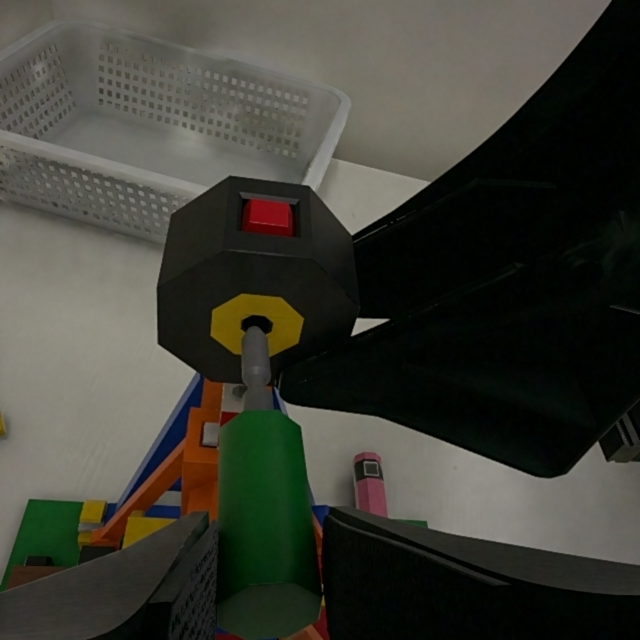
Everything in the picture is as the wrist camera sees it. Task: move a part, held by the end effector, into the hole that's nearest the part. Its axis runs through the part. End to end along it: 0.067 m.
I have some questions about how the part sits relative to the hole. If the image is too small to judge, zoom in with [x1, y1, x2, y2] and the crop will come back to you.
[140, 200, 390, 450]
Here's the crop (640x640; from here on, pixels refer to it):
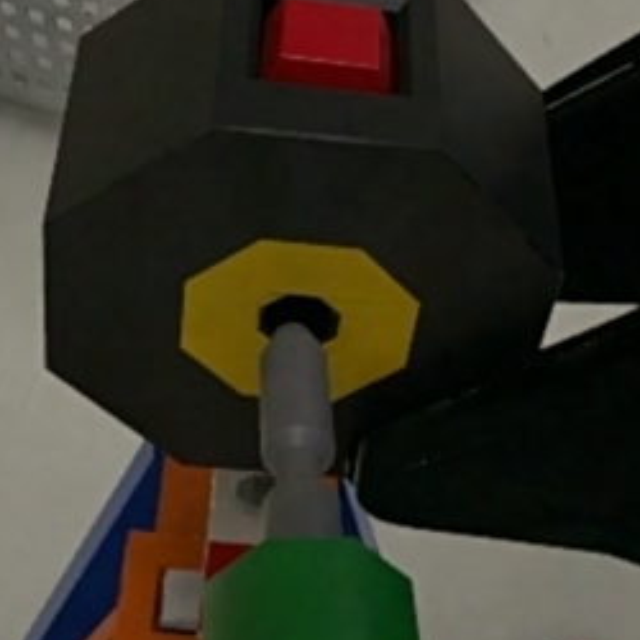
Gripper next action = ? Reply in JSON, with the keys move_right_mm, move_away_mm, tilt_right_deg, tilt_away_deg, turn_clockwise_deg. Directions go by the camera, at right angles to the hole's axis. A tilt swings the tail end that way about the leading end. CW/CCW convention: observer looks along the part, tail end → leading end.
{"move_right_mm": 0.6, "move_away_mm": 6.6, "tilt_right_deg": -3, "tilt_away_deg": 11, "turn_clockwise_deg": 0}
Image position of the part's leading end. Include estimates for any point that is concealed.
[291, 334]
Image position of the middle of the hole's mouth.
[299, 324]
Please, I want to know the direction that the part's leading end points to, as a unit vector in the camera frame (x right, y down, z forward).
[-0.12, -0.59, 0.80]
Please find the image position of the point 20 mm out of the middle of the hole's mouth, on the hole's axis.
[294, 493]
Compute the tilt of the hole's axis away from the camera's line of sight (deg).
48 degrees
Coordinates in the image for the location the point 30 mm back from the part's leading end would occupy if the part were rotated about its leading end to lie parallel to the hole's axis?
[282, 624]
